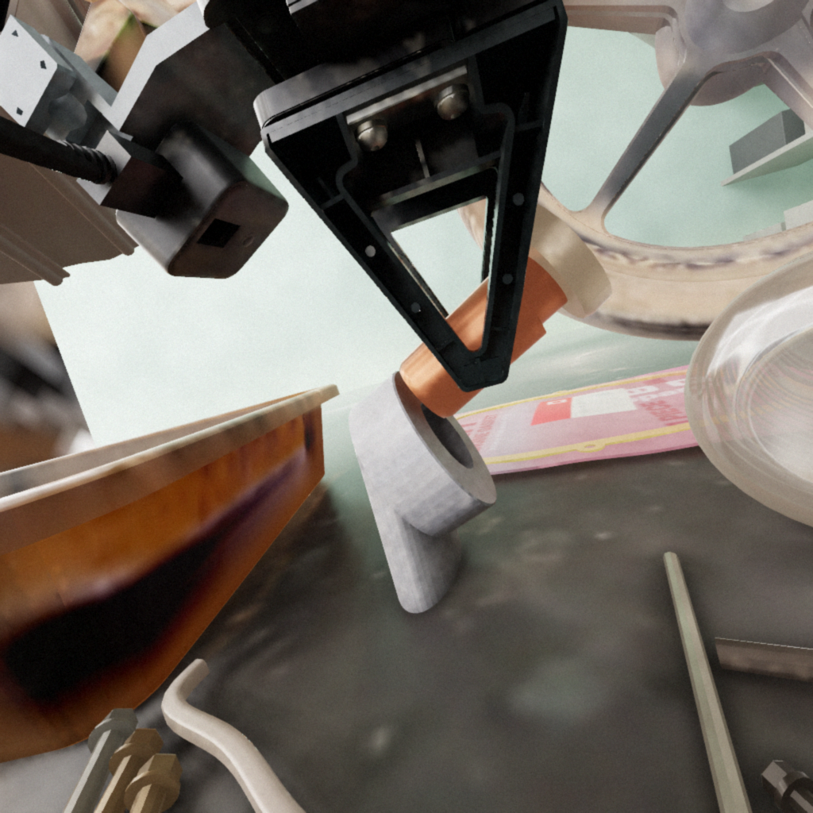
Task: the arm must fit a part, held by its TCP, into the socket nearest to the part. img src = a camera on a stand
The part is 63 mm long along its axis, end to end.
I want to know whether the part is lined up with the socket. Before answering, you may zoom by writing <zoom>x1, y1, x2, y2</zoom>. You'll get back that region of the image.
<zoom>280, 170, 660, 550</zoom>
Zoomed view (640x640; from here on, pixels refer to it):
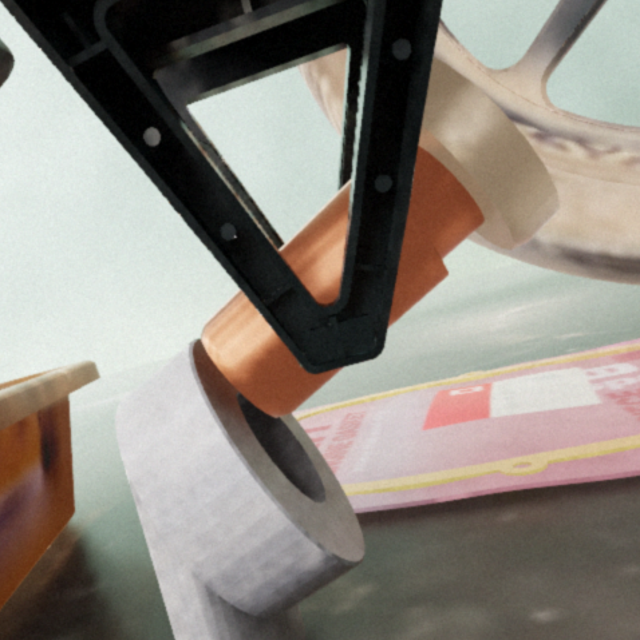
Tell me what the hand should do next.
Tilt the part's back end 4.4° toward the bottom of the picture, pivoting on its leading end. Move the part 0.0170 m toward the bottom of the picture and 0.0059 m away from the viewer. Then push it straight in.
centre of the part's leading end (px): [241, 374]
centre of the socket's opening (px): [281, 443]
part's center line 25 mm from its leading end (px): [331, 290]
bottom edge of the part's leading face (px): [282, 419]
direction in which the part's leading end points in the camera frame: [-0.70, 0.65, 0.28]
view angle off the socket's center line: 76.4°
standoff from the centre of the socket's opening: 0.0037 m
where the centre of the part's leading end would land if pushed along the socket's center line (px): [228, 384]
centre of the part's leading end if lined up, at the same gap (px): [295, 433]
